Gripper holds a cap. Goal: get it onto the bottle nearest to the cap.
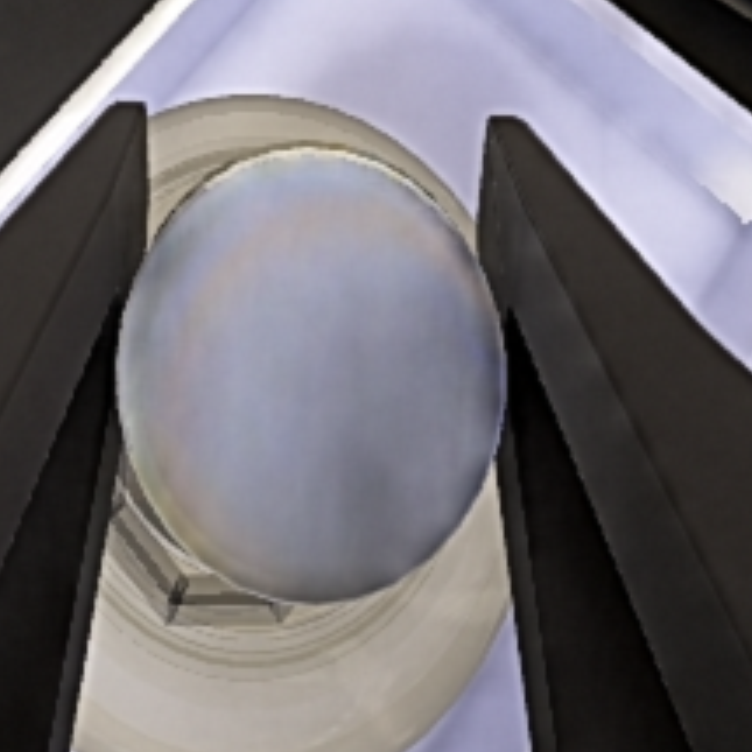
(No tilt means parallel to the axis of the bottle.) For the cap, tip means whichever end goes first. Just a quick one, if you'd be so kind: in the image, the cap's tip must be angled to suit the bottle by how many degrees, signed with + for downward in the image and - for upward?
+4°
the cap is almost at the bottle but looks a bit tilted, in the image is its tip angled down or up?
its tip is angled up.
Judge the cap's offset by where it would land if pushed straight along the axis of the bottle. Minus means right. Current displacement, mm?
-7.5 mm
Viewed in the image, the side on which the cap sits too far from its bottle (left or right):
Right
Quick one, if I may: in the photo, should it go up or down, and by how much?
Down, 9.1 mm
